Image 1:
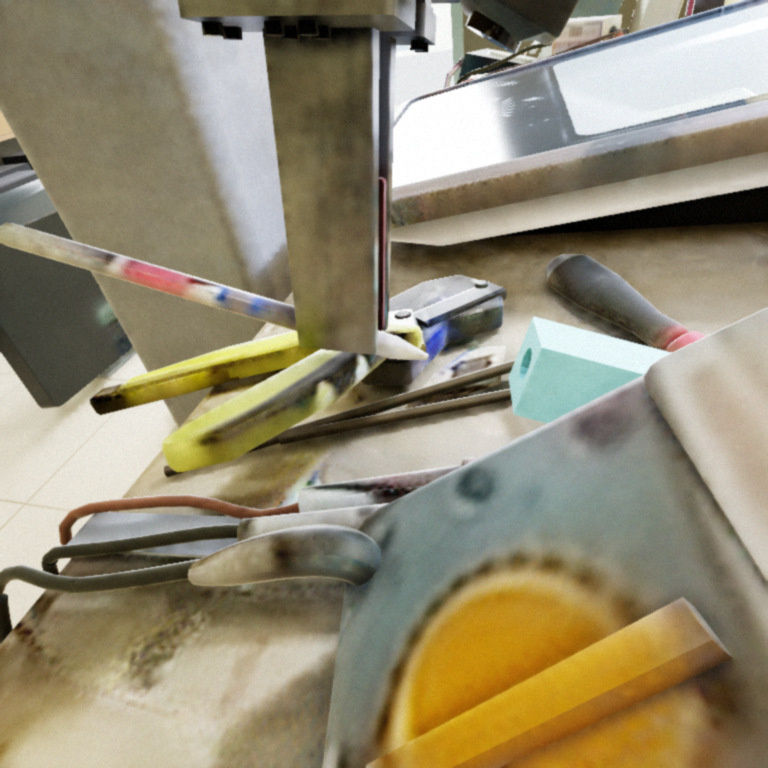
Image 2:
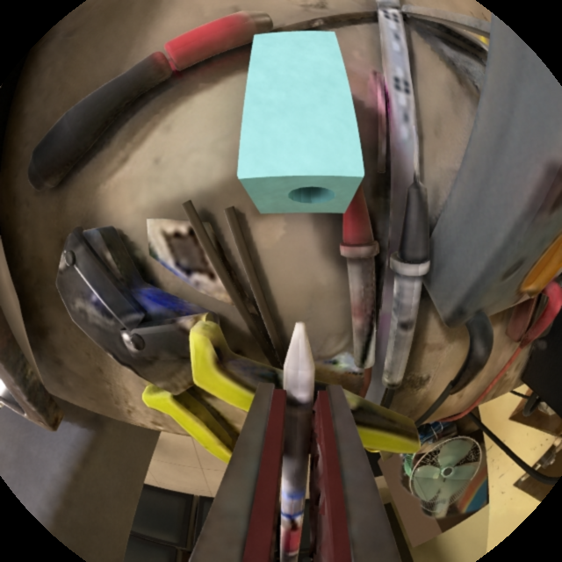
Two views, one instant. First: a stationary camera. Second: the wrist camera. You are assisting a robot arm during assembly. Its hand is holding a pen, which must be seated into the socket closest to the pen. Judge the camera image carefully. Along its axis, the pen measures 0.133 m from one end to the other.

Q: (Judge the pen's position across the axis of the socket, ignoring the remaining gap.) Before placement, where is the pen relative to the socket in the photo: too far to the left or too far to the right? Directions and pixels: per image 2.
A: It's too far to the left.
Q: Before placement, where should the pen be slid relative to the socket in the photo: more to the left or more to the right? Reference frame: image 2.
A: It should be slid more to the right.
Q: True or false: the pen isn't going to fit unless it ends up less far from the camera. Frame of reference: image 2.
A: True
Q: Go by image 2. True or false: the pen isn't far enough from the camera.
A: False
